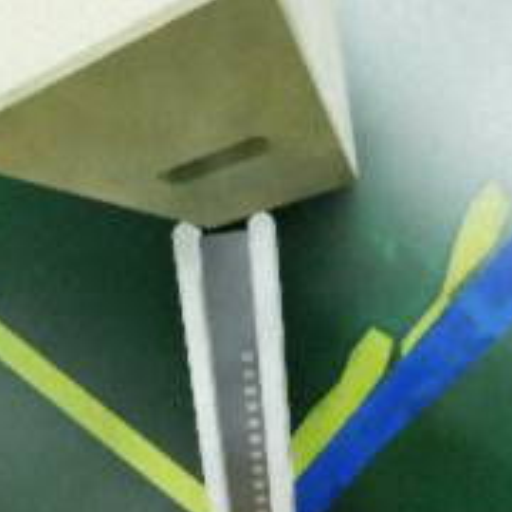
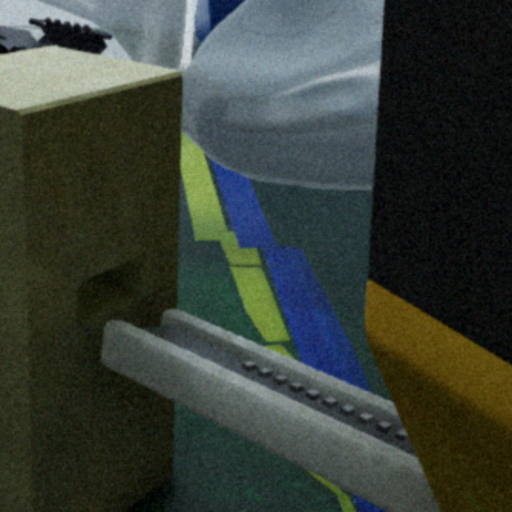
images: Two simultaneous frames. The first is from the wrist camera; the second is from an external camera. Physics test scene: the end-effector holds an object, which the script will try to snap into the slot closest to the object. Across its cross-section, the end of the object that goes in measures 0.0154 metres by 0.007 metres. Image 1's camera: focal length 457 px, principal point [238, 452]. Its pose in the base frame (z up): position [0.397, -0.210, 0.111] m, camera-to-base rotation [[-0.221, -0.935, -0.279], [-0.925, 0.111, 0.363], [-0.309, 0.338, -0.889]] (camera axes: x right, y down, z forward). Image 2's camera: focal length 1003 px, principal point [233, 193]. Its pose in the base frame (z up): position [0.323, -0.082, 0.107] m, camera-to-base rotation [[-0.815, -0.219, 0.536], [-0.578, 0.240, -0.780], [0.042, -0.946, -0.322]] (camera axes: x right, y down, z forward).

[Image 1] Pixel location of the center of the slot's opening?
[214, 162]

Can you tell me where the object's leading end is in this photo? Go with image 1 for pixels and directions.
[223, 220]

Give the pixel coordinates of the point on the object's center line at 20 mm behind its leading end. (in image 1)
[236, 352]

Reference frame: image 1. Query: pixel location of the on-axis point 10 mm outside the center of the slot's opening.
[230, 239]

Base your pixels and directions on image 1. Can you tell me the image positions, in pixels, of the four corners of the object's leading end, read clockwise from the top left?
[169, 223], [271, 209], [274, 217], [181, 229]

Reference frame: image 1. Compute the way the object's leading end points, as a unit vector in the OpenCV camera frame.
[-0.10, -0.95, -0.31]

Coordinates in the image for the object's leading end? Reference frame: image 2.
[136, 333]

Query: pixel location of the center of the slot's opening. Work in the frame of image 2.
[113, 290]

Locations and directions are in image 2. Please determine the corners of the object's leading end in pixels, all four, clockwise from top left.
[100, 319], [175, 304], [169, 347], [95, 364]

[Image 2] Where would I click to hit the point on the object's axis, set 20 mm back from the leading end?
[234, 380]

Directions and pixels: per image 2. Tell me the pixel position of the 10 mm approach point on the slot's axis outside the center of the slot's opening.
[164, 308]

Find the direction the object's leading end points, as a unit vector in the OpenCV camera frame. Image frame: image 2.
[-0.74, -0.23, 0.63]

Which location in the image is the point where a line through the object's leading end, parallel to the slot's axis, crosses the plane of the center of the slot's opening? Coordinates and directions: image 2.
[104, 321]

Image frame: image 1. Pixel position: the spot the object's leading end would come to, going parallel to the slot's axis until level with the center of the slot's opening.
[213, 173]

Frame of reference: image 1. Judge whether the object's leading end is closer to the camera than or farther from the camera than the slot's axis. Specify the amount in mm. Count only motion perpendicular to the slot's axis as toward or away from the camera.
5 mm farther

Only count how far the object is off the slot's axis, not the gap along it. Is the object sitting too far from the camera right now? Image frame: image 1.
Yes

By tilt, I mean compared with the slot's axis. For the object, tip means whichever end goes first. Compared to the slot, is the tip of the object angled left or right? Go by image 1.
Right.

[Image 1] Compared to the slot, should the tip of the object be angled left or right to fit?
Left.

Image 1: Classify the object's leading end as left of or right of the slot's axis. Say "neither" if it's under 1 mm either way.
neither

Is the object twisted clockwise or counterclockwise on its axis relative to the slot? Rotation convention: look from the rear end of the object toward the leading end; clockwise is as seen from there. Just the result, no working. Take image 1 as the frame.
clockwise

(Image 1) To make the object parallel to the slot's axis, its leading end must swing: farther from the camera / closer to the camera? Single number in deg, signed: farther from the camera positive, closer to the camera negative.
1

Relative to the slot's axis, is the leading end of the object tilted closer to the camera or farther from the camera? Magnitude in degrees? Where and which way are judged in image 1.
1 degree closer

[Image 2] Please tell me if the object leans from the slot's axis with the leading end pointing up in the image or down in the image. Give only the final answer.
up

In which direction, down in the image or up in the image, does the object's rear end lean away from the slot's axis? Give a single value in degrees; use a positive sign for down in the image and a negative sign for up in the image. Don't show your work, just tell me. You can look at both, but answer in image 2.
3
